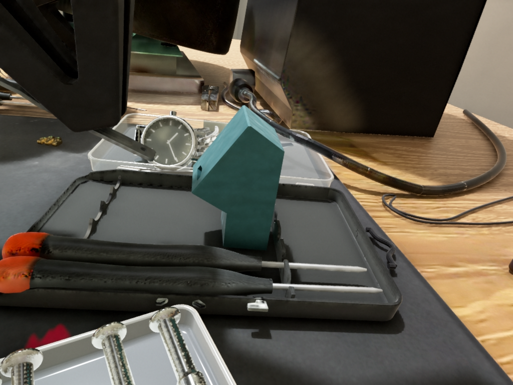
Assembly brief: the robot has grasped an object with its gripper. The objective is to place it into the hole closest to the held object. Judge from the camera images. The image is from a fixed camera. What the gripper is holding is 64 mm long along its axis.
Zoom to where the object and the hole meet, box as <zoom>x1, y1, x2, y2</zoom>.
<zoom>70, 80, 220, 230</zoom>
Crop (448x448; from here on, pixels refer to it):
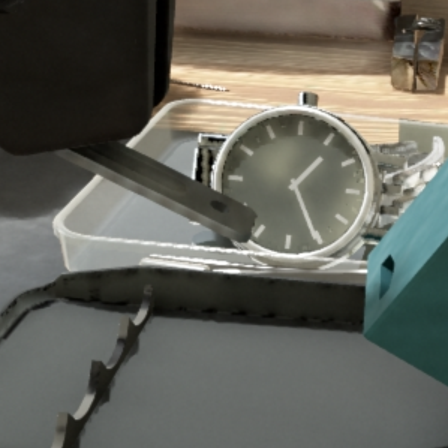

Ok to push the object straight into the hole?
No. Tilt the object's back end 5° toward the top of the picture and 3° toward the viewer, pivoting on its leading end. Move the object 4 mm toward the top of the picture and 4 mm toward the viewer. Then push it straight in.
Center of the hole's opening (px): [387, 273]
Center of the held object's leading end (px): [252, 228]
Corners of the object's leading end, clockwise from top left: [259, 210], [251, 238], [246, 246], [254, 218]
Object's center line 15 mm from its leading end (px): [122, 164]
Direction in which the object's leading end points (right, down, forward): [0.82, 0.42, 0.39]

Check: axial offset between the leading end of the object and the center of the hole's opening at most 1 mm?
No
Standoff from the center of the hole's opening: 15 mm
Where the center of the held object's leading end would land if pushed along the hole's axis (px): [362, 294]
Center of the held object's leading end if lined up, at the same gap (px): [275, 204]
